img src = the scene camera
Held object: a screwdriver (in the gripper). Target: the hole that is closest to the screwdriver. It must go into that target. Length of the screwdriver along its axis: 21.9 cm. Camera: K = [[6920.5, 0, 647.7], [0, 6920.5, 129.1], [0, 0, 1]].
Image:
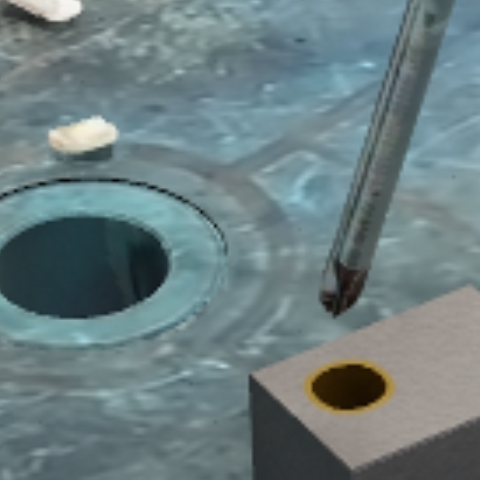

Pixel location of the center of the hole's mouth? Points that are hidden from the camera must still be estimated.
[349, 386]
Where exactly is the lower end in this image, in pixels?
[333, 312]
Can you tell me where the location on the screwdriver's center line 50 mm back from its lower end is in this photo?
[404, 86]
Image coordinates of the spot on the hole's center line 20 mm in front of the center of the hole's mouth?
[345, 271]
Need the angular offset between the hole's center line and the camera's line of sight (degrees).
53 degrees
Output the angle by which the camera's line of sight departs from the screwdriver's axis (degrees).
39 degrees
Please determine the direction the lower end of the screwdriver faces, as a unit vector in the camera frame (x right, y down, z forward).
[-0.22, 0.62, 0.75]
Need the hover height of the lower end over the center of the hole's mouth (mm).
15 mm
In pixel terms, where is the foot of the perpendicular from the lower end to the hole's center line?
[346, 300]
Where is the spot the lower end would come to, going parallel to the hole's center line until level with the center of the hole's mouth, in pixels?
[336, 398]
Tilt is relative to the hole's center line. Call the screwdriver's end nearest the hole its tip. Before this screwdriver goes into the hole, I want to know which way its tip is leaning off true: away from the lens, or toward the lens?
Away from the lens
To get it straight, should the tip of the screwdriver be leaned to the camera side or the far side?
Lean it 16° to the camera side.
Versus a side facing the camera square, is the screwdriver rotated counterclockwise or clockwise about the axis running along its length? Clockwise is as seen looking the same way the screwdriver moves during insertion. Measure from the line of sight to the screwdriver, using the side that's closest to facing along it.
Clockwise
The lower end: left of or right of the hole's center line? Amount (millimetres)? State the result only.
Left, 2 mm
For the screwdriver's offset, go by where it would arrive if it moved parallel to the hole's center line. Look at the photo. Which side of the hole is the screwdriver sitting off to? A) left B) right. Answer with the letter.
A
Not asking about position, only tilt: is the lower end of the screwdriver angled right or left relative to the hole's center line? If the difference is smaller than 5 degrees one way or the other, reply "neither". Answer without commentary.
Left
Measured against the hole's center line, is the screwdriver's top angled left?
No
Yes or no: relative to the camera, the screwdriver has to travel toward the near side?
No
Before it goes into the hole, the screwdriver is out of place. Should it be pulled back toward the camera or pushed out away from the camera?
Pushed out
